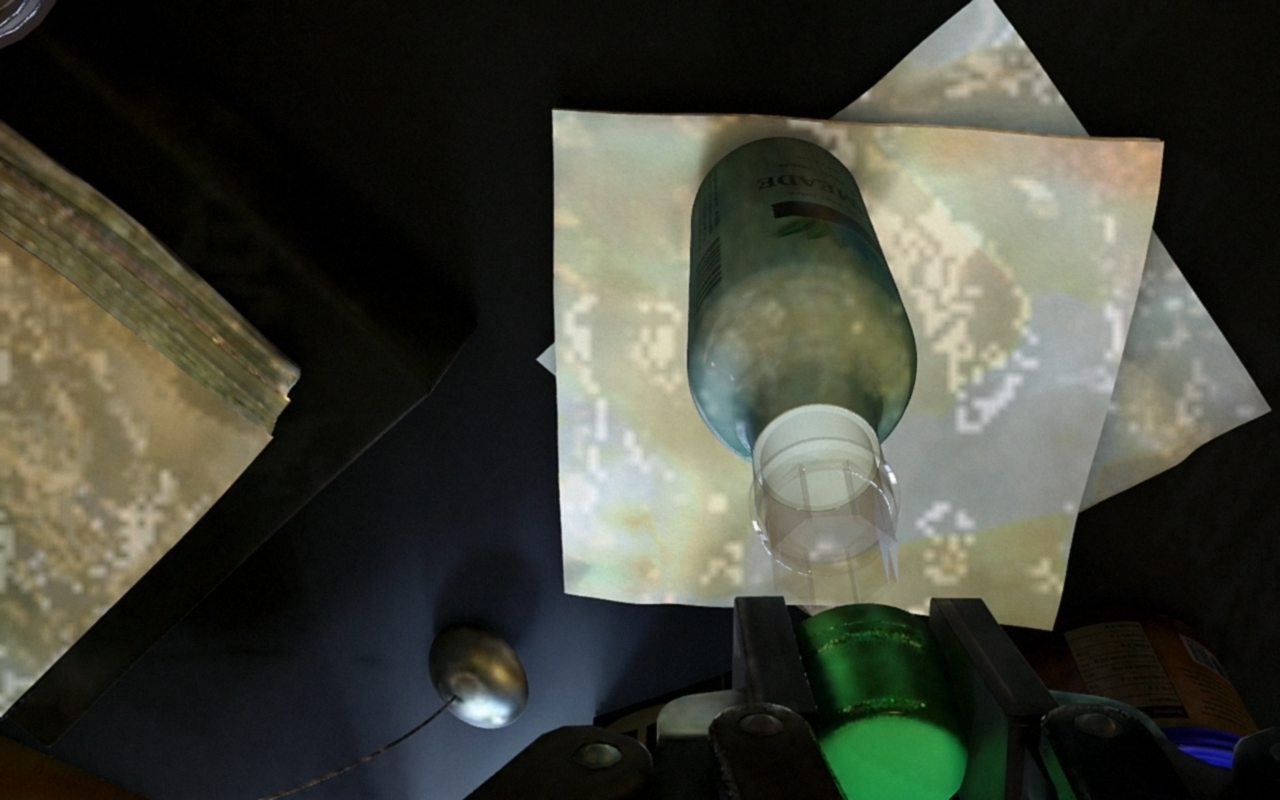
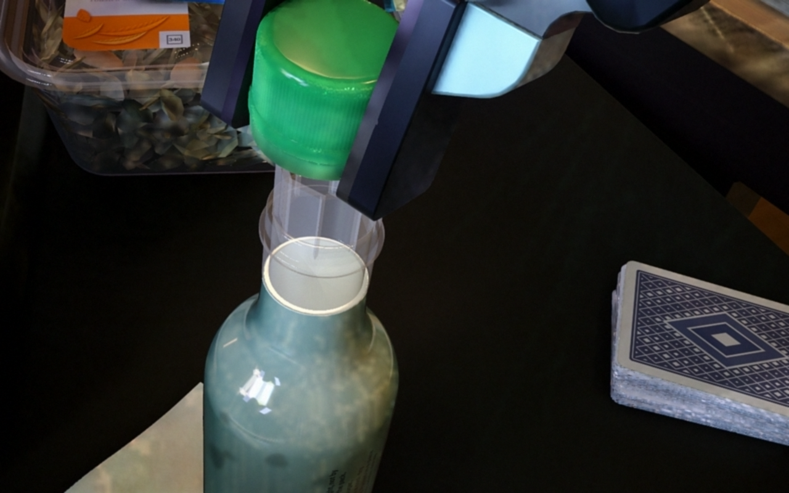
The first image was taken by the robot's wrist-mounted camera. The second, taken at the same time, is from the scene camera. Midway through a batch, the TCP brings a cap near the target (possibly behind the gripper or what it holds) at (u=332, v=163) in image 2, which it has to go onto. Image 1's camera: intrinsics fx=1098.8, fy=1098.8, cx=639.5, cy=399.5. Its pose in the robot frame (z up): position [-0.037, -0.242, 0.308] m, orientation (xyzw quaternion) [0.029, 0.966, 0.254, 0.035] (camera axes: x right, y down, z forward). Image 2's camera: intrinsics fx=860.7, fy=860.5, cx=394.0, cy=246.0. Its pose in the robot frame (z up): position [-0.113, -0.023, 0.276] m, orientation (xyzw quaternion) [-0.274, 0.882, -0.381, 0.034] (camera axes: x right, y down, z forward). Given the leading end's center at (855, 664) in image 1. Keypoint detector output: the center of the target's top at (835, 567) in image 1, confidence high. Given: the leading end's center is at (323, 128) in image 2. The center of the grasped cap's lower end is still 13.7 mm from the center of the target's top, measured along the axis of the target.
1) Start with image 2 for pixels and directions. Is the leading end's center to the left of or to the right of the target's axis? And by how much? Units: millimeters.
Left, 2.3 mm

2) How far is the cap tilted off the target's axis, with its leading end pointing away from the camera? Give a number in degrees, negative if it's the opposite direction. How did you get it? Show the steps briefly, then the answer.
If it were straight, the cap would be seen about 52° from end-on
It's seen about 47° from end-on
Its rear end leans 52 - 47 = 5° nearer to the camera, so its leading end points further from the camera
Final answer: 5

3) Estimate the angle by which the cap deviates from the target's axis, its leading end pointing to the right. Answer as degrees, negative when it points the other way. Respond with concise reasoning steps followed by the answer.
Leading end at (323, 128)
10 mm back along its center line: (330, 84)
If it were straight, that would be at (329, 80)
The difference has a component of 1.9 px to the right
At about 6.14 px/mm, that's 1.9 / 6.14 = 0.3 mm
Its rear end leans asin(0.3 / 10) = 2° that way, so its leading end points to the left
Final answer: -2

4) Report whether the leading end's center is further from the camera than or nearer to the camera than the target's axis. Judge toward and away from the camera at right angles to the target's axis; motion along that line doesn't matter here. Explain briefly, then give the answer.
Image 2: leading end at (323, 128), target at (332, 163)
Image 1: leading end at (855, 664), target at (835, 567)
Let g be the gap along the axis, d the offset away from image 2's camera, and s the offset to the right in image 2
s ≈ -2.3 mm
In image 2 it looks 5.7 mm out along the axis: 0.76 g + 0.65 d + 0.01 s = 5.7
In image 1 it looks 14.5 mm out along the axis: 0.62 g - 0.73 d - 0.29 s = 14.5
Solving: g = 13.7 mm, d = -7.3 mm
Final answer: Nearer
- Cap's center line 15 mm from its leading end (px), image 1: (875, 744)
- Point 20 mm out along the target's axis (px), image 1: (850, 655)
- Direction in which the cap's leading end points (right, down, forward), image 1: [-0.02, -0.54, 0.84]
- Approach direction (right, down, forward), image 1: [0.05, -0.49, 0.87]
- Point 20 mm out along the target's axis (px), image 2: (343, 76)
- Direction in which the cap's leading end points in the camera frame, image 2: [-0.18, 0.63, 0.76]
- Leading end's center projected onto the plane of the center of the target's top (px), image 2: (316, 187)
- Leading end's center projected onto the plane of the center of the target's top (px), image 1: (845, 604)

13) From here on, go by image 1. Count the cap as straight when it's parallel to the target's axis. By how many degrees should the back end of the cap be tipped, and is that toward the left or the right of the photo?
3°, toward the left.

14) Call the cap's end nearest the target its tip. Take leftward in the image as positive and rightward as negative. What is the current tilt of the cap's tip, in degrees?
3°

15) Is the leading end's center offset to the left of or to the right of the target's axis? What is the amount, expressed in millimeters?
Right, 0.5 mm
